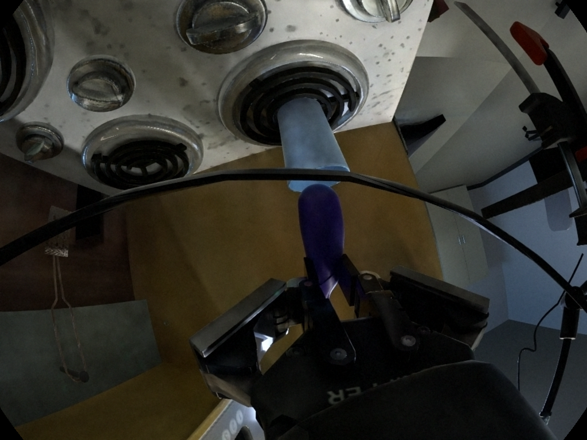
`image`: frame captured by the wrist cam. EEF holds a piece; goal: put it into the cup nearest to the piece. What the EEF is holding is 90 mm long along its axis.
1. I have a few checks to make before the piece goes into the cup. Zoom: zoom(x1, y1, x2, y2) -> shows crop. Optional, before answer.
zoom(200, 120, 430, 350)
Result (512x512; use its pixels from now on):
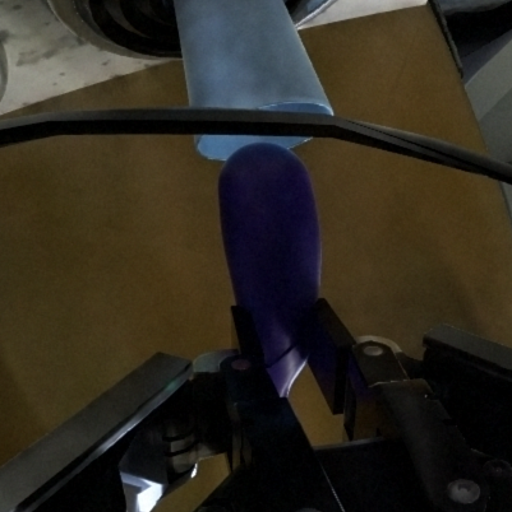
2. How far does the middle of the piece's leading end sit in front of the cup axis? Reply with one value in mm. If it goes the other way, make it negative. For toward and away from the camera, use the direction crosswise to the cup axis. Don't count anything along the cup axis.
8
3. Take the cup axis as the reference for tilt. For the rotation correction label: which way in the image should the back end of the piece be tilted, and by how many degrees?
Right, 7.3°
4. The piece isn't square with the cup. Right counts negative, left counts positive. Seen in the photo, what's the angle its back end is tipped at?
7.3°
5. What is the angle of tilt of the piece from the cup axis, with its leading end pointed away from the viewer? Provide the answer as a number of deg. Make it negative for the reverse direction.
-9.2
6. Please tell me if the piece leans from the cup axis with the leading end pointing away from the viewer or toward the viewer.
toward
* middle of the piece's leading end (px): (257, 142)
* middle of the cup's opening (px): (265, 133)
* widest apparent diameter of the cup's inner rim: 136 px
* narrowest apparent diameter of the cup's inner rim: 46 px
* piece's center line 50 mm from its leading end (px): (276, 296)
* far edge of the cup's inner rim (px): (270, 153)
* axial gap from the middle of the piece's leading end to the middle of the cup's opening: 5 mm
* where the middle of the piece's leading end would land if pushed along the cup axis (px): (253, 128)
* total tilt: 11.8°
